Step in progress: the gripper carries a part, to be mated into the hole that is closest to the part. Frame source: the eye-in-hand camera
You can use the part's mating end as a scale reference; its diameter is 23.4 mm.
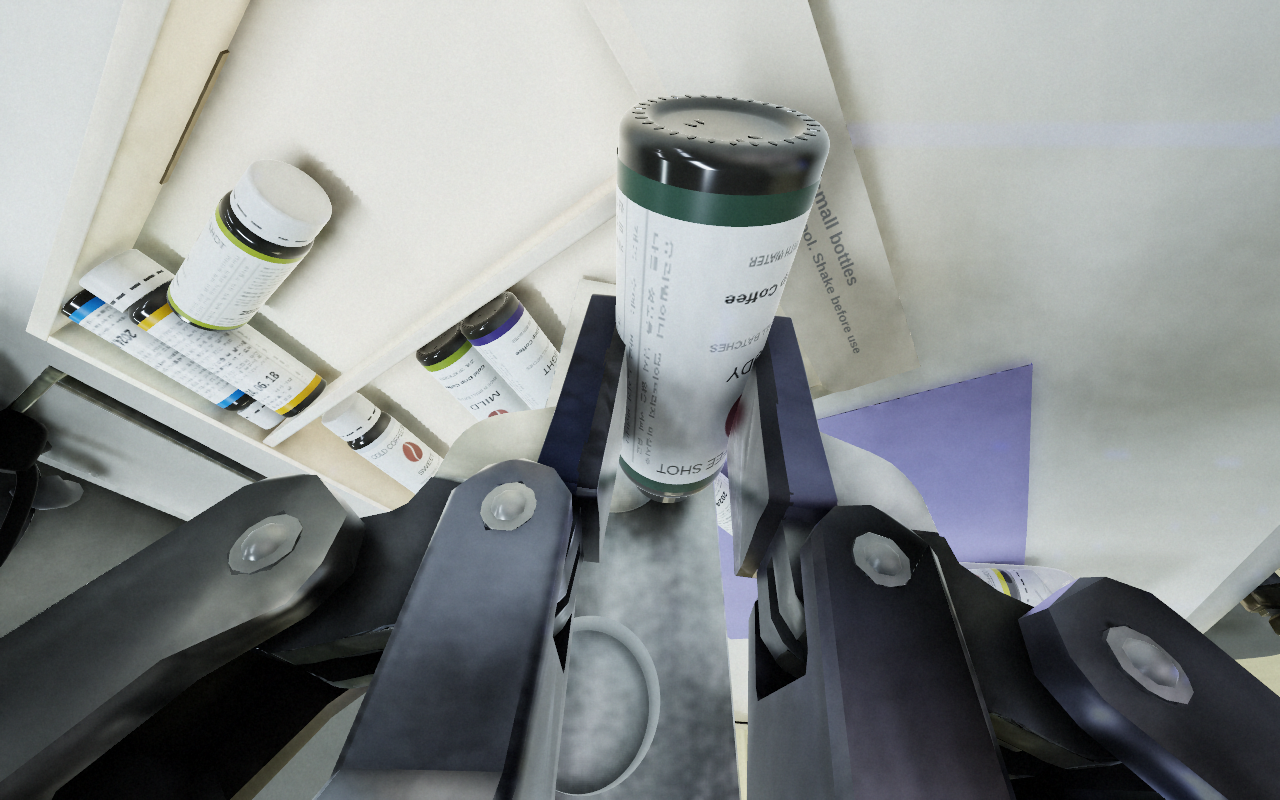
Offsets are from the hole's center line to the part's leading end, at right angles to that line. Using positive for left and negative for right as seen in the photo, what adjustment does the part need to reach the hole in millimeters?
+12 mm
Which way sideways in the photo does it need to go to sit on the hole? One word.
left
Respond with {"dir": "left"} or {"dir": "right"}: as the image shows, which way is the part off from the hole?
{"dir": "right"}
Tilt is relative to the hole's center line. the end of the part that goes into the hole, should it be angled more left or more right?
left
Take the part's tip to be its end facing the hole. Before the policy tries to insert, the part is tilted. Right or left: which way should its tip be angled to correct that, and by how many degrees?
Left, 7 degrees
